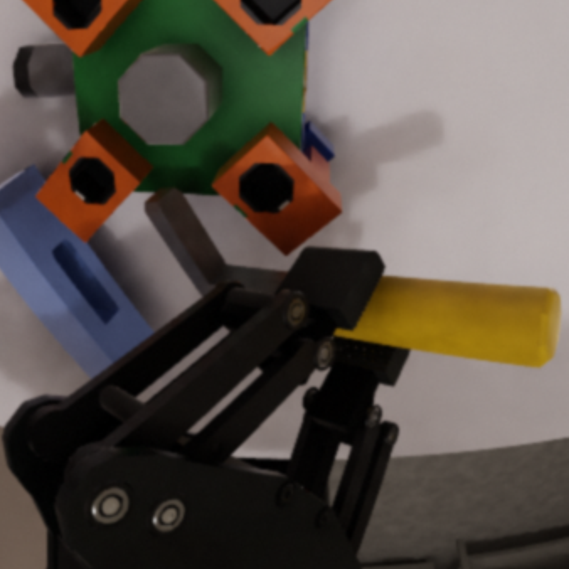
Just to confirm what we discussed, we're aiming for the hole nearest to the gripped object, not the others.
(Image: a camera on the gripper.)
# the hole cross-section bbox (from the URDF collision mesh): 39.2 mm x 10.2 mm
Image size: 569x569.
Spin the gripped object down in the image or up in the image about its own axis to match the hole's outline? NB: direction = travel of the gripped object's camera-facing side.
up
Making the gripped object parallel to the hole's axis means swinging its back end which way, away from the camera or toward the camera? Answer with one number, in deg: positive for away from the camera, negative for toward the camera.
5.0
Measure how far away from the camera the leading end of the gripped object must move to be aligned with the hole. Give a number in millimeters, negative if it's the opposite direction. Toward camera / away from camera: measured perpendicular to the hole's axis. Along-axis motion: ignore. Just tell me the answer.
4.0
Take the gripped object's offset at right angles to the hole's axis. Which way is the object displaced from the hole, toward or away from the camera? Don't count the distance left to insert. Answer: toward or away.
toward
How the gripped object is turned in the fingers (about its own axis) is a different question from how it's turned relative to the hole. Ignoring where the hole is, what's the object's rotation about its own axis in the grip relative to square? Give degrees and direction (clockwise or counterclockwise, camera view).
6.3° clockwise
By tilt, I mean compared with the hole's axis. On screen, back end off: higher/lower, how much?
Lower, 8.0°
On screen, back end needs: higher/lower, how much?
Higher, 8.0°
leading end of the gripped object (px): (183, 246)
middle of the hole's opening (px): (86, 282)
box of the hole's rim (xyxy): [52, 239, 119, 322]
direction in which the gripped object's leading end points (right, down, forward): [-0.75, 0.00, 0.66]
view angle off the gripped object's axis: 35.2°
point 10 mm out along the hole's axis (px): (97, 281)
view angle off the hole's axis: 28.0°
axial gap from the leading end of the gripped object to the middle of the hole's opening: 71.7 mm
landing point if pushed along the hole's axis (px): (75, 261)
